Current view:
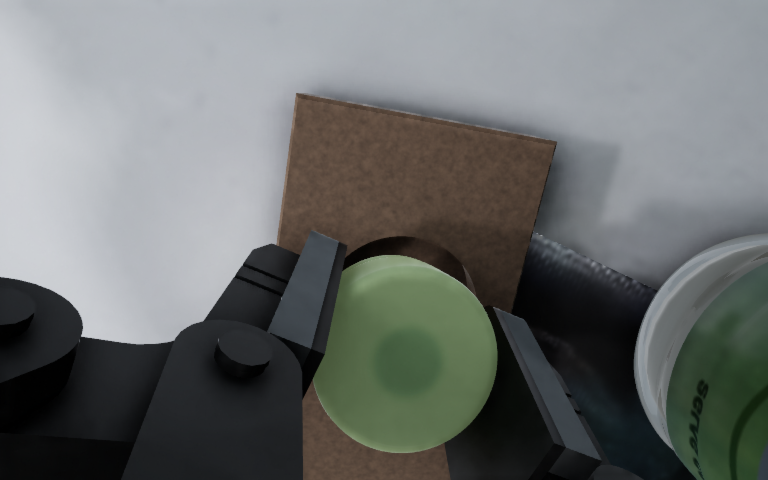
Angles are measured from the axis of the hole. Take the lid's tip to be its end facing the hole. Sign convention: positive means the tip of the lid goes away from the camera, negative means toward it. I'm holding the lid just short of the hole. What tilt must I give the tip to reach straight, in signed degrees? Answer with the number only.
-12

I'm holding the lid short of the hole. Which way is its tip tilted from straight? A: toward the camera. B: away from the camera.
B

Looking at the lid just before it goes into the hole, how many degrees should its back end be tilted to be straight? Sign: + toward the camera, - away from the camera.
-12°

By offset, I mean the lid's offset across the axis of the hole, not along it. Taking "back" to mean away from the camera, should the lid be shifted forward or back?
back

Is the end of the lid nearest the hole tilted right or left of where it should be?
left

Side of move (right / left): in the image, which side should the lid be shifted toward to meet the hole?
Right
